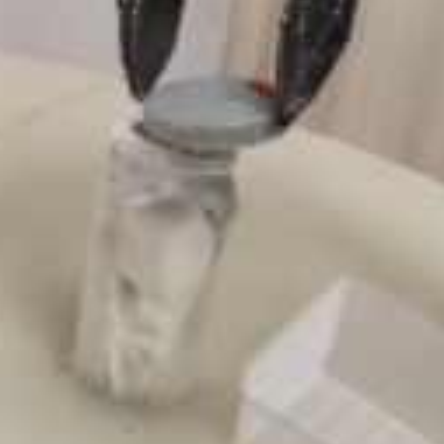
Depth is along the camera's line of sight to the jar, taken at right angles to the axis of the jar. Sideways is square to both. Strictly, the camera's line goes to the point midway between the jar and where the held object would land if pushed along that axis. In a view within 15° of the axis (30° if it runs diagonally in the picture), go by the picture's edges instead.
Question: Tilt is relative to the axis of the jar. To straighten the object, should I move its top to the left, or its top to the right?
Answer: Top to the right
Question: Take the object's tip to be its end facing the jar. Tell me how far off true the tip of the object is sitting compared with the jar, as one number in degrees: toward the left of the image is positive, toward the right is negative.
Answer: -16°
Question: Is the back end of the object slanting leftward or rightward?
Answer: It slants leftward.
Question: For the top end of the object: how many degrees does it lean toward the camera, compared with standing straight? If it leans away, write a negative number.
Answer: +9°
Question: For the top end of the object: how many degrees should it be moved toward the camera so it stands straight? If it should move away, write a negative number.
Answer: -9°
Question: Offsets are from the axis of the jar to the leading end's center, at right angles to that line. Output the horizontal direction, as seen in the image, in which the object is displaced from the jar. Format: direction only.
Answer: right
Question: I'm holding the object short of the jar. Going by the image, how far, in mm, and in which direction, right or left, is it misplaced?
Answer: 13 mm, right
